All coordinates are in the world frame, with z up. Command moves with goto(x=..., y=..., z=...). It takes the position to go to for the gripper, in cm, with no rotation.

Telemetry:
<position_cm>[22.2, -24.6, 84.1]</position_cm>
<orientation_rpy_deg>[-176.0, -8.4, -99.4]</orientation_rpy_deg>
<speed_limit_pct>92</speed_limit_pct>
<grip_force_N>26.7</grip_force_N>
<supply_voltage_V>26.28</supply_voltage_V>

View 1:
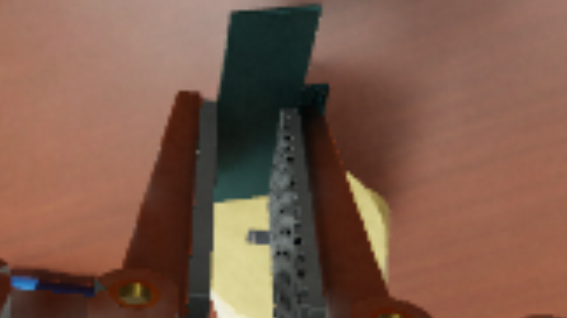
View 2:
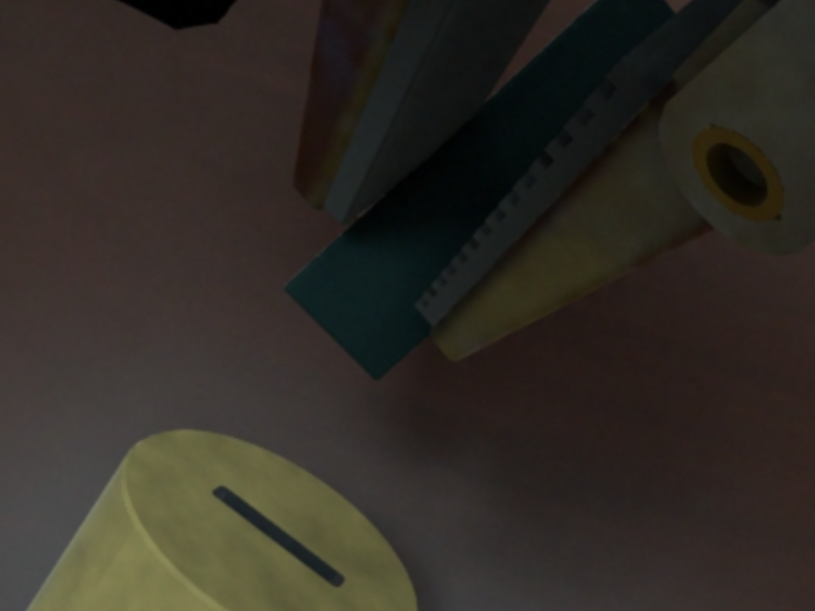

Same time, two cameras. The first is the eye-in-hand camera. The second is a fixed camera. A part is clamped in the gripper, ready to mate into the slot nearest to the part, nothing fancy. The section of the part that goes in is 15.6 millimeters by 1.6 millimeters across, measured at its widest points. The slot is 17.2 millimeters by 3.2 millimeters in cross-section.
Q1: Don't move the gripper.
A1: goto(x=22.2, y=-24.6, z=84.1)
